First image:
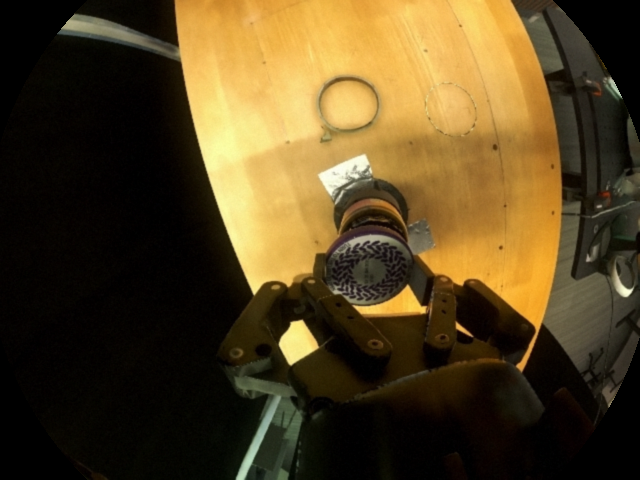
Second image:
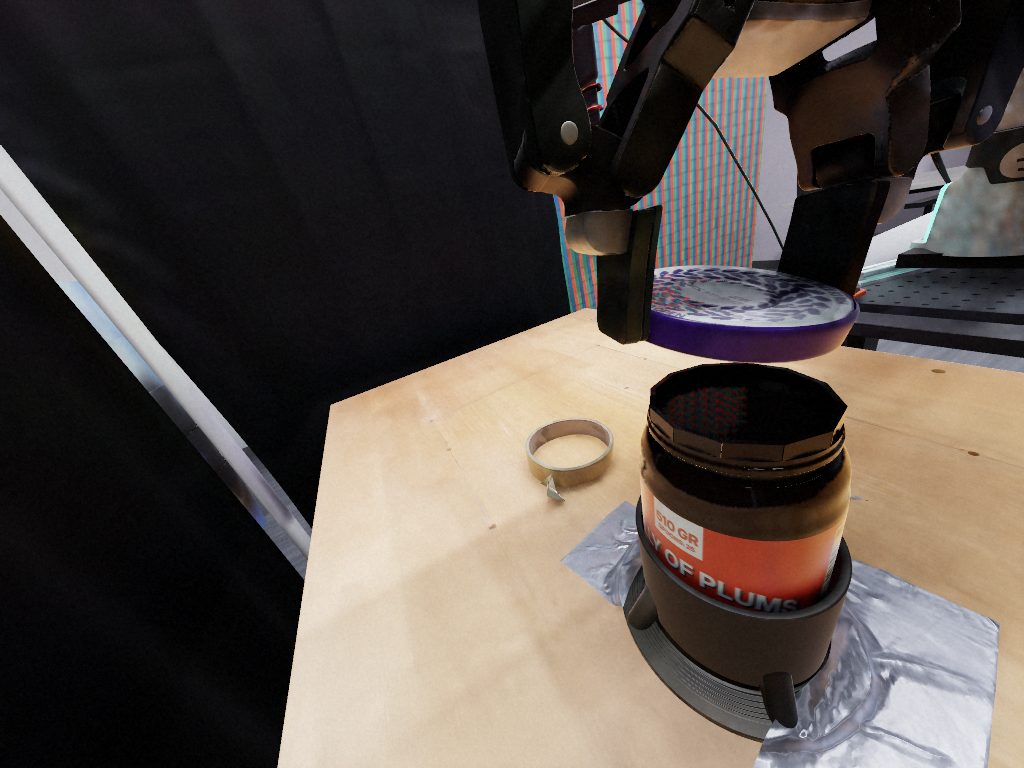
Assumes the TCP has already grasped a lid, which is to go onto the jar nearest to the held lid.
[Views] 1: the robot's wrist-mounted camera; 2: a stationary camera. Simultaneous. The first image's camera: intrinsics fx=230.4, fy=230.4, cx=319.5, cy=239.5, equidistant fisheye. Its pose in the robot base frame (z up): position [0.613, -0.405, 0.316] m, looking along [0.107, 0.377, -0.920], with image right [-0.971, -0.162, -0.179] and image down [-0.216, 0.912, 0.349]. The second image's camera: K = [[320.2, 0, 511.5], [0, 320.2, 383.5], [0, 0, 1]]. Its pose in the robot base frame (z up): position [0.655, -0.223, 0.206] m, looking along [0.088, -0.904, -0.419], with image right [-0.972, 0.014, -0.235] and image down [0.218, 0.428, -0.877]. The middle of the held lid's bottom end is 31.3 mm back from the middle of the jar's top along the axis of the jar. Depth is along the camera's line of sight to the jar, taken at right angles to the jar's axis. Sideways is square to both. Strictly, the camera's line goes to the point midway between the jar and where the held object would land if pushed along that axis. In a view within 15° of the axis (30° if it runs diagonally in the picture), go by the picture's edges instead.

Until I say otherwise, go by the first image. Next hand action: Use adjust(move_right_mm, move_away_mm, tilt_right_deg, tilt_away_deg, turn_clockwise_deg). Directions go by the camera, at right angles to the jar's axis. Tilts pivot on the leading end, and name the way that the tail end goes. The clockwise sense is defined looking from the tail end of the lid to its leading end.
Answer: adjust(5.7, 4.6, -7, -10, 0)
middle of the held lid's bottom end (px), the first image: (367, 265)
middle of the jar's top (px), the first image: (374, 253)
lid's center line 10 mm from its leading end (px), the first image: (369, 273)
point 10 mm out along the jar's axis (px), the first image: (374, 258)
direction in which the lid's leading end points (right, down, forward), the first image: [0.03, -0.49, 0.87]
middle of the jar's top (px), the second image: (734, 395)
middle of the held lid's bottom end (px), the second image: (713, 318)
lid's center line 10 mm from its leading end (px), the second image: (722, 289)
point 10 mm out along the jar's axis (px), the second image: (735, 372)
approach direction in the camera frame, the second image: [0.23, 0.88, 0.42]
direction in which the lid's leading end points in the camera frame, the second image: [0.06, 0.84, 0.53]
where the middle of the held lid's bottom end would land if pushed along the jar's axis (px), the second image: (711, 396)
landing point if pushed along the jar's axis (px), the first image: (367, 249)
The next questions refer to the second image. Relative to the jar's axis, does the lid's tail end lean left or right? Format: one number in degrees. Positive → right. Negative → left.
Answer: 12
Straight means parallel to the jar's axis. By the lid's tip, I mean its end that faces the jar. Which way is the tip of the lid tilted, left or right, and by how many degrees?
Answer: Left, 12 degrees
